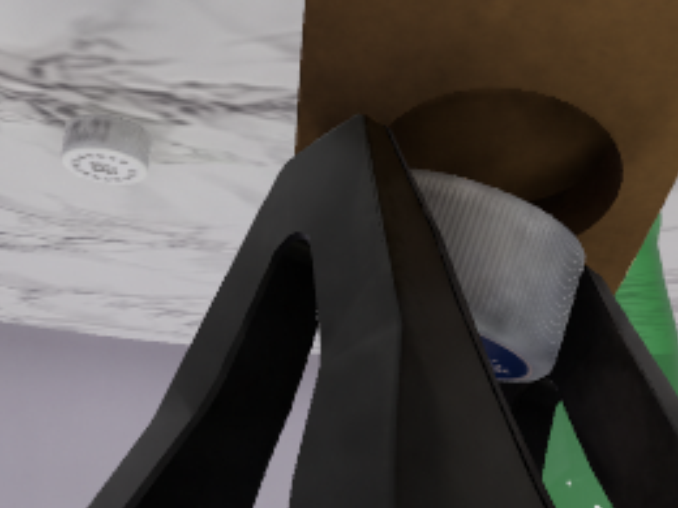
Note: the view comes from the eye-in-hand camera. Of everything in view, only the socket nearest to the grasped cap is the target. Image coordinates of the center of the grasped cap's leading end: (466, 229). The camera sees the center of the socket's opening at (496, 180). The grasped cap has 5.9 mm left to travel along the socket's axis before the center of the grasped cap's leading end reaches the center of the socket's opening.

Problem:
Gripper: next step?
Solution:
Swing the grasped cap's rear end 15° right and 16° to the near side, pivoting on its leading end. Move the grasped cap 3.6 mm right and 2.8 mm to the near side. Then slide it straight in.
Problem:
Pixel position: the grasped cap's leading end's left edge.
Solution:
(351, 196)
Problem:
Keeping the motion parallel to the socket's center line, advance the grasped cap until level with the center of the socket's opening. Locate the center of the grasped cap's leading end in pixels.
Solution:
(467, 193)
